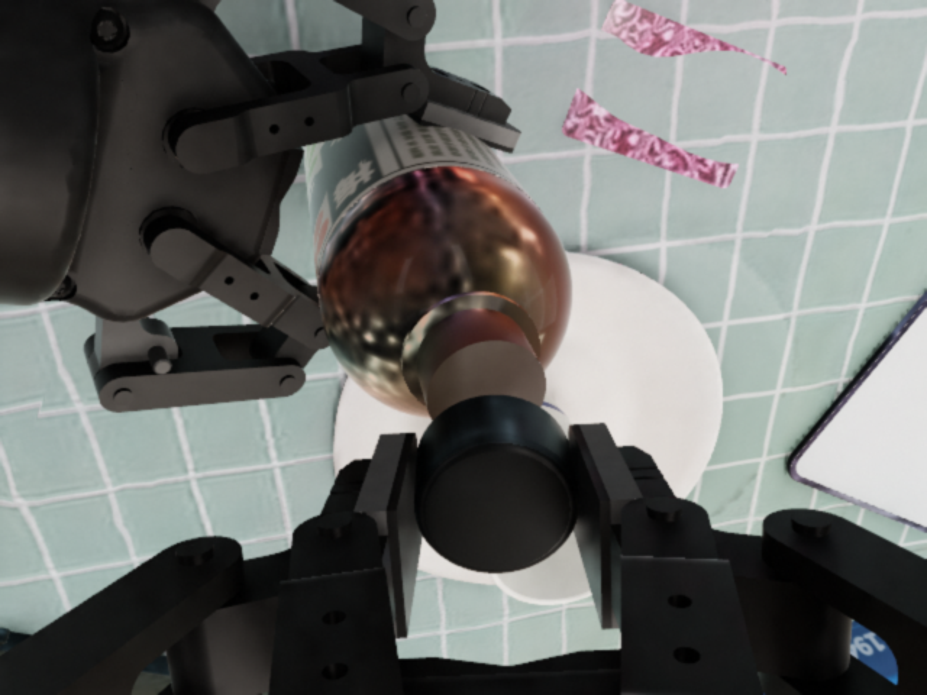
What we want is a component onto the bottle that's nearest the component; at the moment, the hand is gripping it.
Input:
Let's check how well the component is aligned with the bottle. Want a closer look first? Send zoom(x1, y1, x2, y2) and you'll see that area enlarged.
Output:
zoom(360, 250, 640, 530)
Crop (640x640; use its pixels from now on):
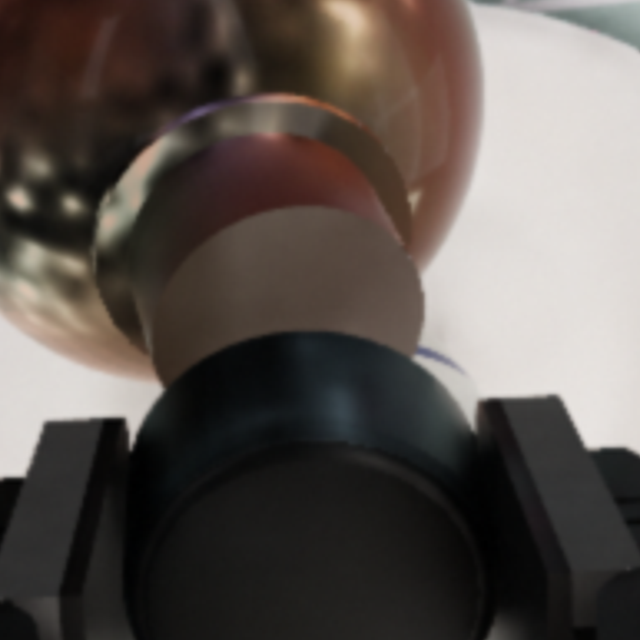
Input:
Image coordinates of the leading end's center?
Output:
x=303, y=483
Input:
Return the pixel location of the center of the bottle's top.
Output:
x=289, y=329
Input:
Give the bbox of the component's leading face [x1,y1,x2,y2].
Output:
[126, 328, 479, 625]
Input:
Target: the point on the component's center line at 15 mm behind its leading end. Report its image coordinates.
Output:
x=312, y=589
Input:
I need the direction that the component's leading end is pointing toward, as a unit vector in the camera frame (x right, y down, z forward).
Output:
[-0.01, -0.43, 0.90]
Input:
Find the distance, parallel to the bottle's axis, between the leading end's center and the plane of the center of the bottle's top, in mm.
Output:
10.1 mm
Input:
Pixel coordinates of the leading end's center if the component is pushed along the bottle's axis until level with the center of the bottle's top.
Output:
x=278, y=415
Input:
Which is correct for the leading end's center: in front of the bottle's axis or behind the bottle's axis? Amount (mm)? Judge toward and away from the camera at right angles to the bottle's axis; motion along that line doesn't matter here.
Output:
Behind, 8.5 mm
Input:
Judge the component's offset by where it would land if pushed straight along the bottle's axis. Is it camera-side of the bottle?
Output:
No.
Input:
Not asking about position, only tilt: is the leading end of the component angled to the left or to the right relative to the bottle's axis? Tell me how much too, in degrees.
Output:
Right, 9°
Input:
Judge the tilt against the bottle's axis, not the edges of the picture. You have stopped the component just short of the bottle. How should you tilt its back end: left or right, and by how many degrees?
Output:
Right, 9°
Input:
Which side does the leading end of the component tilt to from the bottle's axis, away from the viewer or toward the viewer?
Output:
Away
